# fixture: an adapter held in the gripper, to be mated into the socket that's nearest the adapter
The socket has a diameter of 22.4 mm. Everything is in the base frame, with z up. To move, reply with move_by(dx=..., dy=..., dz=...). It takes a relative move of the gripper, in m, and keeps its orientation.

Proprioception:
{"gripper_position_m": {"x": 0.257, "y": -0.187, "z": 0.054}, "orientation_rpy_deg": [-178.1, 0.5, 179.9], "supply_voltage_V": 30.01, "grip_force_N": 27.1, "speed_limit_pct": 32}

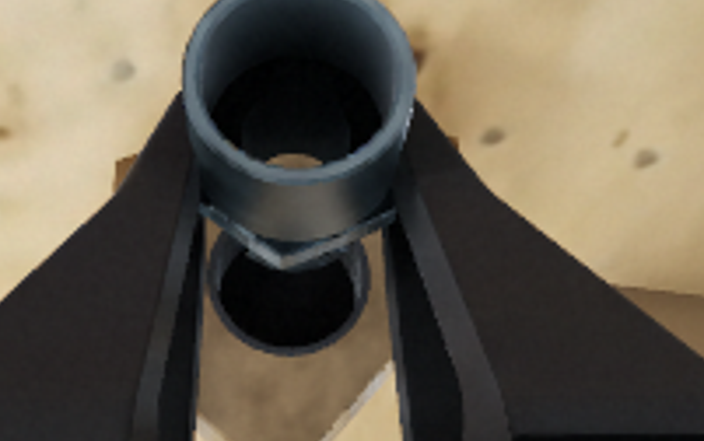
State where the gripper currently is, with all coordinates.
{"x": 0.257, "y": -0.187, "z": 0.054}
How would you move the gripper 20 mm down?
move_by(dx=0.000, dy=0.000, dz=-0.020)
